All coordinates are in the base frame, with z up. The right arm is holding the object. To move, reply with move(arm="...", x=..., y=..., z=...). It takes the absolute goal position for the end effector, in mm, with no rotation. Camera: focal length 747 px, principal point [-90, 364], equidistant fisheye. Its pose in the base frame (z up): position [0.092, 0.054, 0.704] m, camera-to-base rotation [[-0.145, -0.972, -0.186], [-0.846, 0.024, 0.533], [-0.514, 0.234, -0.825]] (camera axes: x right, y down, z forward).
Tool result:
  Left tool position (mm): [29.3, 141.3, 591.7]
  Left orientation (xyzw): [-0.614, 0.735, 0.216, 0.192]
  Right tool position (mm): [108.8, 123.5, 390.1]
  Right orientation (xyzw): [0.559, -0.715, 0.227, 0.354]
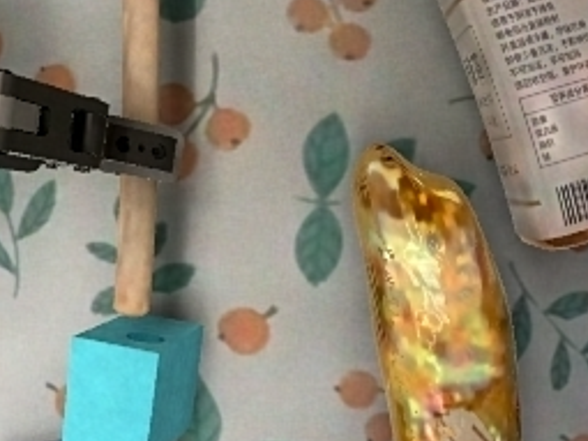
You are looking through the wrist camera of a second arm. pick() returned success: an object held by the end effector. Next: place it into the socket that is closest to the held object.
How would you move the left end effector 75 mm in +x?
move(arm="left", x=104.3, y=141.3, z=591.7)

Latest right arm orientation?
[0.559, -0.715, 0.227, 0.354]
